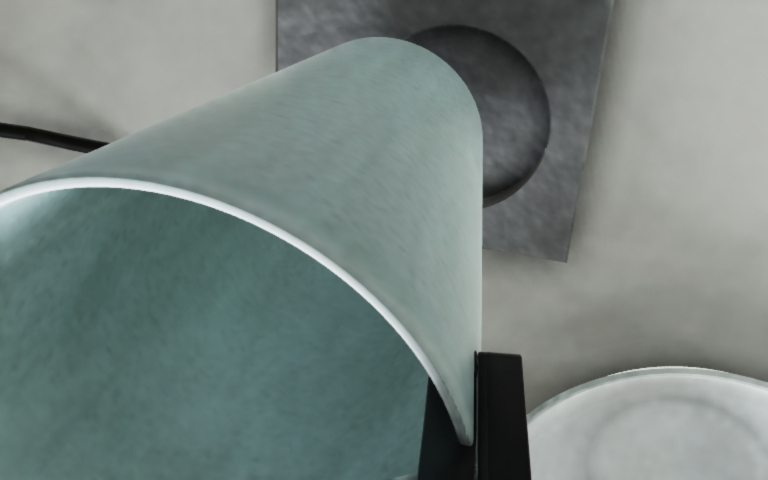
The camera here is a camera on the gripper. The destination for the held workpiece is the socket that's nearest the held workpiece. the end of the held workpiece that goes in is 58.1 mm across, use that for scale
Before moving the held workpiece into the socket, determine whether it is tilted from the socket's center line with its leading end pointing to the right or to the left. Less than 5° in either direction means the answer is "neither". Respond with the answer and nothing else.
neither
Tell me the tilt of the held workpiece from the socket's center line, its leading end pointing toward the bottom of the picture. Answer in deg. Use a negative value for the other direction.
-5
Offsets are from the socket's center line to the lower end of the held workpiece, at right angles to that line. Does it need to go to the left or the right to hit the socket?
right
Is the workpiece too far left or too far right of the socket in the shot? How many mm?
Left, 15 mm
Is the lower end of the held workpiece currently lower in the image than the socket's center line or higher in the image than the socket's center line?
Higher
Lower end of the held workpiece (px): (385, 132)
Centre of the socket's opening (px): (452, 122)
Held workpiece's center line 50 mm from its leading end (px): (334, 210)
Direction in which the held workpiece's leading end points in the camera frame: [0.24, -0.48, 0.85]
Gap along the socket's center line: 27 mm
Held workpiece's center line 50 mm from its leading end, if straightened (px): (330, 194)
